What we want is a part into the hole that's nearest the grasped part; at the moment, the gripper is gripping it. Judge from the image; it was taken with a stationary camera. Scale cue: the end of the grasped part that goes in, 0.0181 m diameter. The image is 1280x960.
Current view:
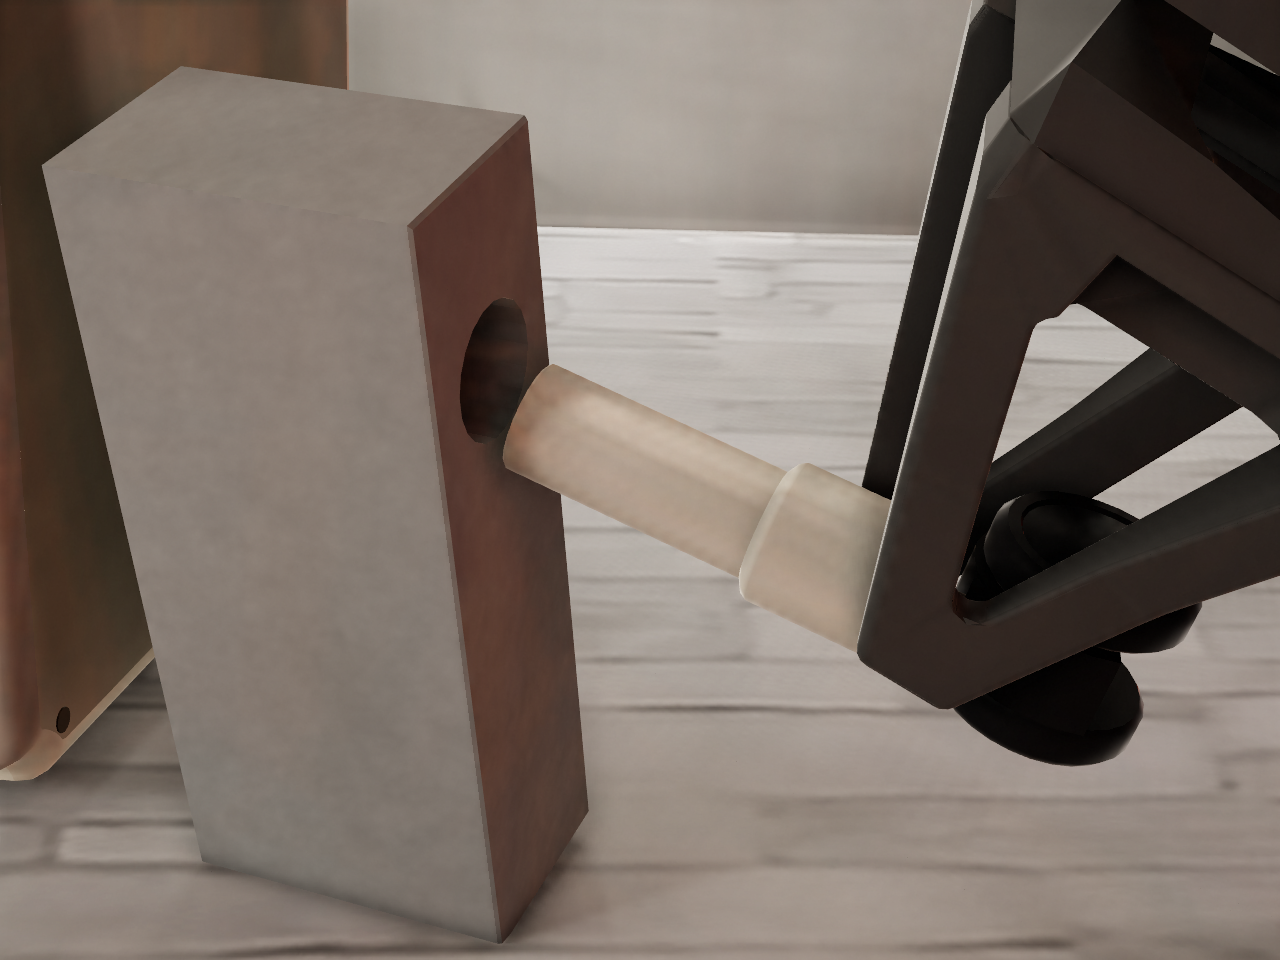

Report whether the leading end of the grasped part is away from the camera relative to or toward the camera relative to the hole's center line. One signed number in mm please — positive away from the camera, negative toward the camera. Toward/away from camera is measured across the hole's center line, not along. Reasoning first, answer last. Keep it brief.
Leading end at (528, 414), hole at (494, 370)
Gap along the axis ≈ 3.6 mm
Pushed straight in, it lands at (504, 410)
Its miss has a component of 17.2 px away from the camera
Scale that way ≈ 3.1 px/mm
Offset = 17.2 / 3.1 = 5.5 mm
Final answer: 5.5

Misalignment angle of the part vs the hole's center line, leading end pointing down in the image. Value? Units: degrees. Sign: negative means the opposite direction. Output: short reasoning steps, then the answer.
Leading end at (528, 414)
50 mm back along its center line: (861, 570)
If it were straight, that would be at (877, 483)
The difference has a component of 90.3 px down in the image
At about 7.64 px/mm, that's 90.3 / 7.64 = 11.8 mm
Its tail end leans asin(11.8 / 50) = 14° that way, so its leading end points up in the image
Final answer: -14

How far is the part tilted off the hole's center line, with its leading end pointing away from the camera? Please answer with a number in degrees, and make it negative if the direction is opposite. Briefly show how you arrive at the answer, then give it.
If it were straight, the part would be seen about 66° from end-on
It's seen about 77° from end-on
Its tail end leans 77 - 66 = 11° away from the camera, so its leading end points toward the camera
Final answer: -11
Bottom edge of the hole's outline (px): (480, 444)
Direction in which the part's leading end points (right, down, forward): [-0.89, -0.42, 0.16]
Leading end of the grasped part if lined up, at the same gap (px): (518, 375)
